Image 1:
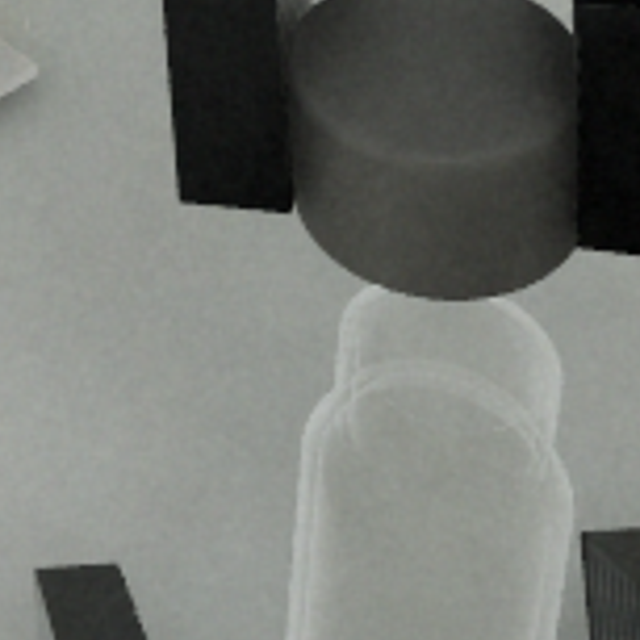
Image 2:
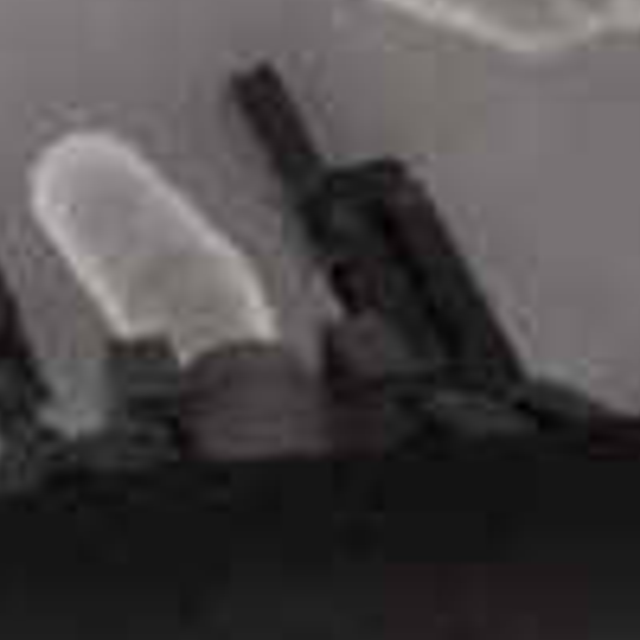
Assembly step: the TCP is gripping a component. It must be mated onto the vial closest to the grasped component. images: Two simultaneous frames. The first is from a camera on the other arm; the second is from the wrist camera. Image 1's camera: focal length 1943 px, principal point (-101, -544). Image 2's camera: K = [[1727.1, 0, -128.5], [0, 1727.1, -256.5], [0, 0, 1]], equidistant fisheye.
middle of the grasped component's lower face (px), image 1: (437, 196)
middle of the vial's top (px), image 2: (218, 341)
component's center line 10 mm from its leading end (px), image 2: (256, 445)
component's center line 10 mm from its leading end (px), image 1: (434, 82)
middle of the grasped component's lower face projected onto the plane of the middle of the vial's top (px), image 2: (204, 366)
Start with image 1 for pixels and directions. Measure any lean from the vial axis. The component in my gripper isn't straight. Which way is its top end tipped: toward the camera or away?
Toward the camera.
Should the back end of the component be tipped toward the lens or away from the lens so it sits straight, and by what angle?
Away from the lens, 3°
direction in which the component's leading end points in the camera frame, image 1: [0.12, 0.92, 0.36]
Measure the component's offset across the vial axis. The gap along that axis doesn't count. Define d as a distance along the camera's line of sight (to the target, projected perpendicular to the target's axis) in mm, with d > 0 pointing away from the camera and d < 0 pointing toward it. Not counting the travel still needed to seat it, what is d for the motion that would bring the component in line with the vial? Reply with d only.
3.5
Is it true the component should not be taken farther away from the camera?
No
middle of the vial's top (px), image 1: (449, 338)
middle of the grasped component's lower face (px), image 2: (239, 410)
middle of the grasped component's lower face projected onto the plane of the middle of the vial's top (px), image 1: (420, 366)
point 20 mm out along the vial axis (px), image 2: (266, 395)
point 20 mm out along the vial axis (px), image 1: (473, 120)
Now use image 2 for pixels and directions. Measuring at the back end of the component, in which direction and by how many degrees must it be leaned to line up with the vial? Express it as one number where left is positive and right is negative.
-5°
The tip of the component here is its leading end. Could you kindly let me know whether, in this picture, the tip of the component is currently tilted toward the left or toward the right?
The tip is tilted toward the right.
